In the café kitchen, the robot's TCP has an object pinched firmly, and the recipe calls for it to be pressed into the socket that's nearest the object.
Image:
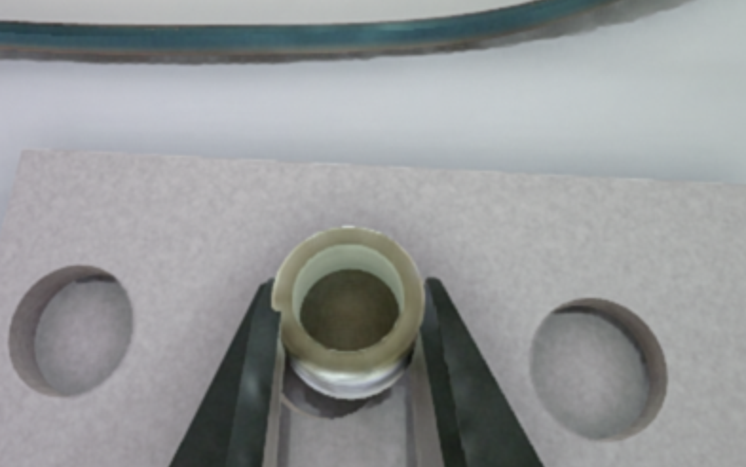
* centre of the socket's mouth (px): x=325, y=347
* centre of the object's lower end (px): x=351, y=333
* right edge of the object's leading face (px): x=416, y=333
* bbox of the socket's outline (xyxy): [260, 281, 391, 418]
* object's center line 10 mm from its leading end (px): x=348, y=301
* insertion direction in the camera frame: [0.07, 0.39, 0.92]
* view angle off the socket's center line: 7°
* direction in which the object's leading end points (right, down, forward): [0.02, 0.57, 0.82]

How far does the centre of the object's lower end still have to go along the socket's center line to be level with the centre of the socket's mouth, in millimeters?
Hard to tell when looking along the axis: probably 0 to 10 mm. A look from the side would settle it.
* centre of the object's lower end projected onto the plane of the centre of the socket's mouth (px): x=355, y=338
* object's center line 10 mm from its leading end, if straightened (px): x=343, y=323

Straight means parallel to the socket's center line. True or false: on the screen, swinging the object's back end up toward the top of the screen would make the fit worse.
True

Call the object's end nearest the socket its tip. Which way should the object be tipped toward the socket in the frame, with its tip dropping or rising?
rising

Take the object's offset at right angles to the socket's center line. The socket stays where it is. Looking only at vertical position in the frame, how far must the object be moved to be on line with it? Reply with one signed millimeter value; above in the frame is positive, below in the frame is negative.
-1.0 mm

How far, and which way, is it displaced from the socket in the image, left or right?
3.5 mm right

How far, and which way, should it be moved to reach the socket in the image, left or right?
3.5 mm left
